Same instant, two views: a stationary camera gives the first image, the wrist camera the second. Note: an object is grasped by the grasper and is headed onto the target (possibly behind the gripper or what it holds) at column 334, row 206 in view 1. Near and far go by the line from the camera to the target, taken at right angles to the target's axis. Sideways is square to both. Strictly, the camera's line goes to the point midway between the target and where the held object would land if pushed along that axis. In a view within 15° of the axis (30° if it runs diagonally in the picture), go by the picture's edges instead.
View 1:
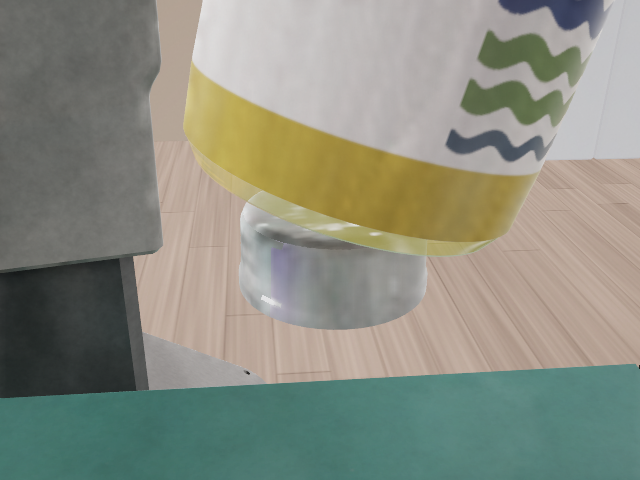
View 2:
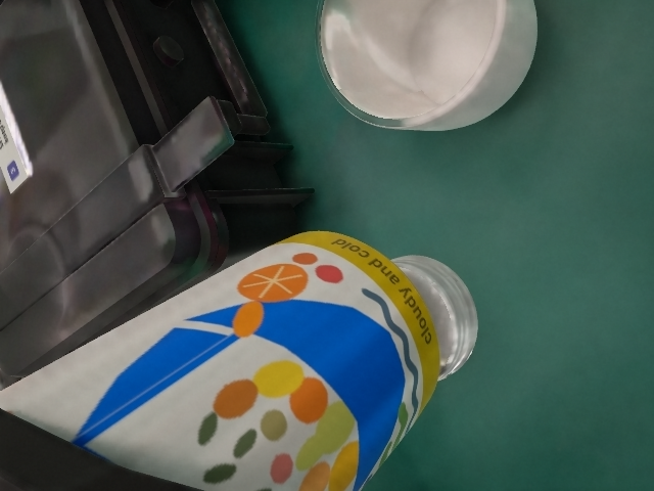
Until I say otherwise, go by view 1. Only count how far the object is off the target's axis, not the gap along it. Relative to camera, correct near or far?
Far
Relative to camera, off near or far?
Near
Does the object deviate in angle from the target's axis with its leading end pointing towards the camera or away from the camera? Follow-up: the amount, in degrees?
Towards, 3 degrees
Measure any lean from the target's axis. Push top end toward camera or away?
toward
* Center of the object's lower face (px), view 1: (344, 183)
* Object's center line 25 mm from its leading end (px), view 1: (385, 53)
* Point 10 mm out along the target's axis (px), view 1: (335, 161)
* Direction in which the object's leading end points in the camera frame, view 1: [-0.28, 0.89, 0.37]
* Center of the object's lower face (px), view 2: (348, 326)
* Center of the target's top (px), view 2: (392, 328)
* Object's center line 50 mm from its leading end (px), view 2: (237, 418)
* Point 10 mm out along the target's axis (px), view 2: (376, 335)
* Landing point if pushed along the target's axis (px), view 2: (363, 320)
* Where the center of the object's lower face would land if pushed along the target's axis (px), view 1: (343, 226)
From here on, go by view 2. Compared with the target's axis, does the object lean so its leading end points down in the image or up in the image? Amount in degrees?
Up, 13 degrees
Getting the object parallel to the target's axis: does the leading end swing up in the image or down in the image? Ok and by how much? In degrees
Down, 13 degrees
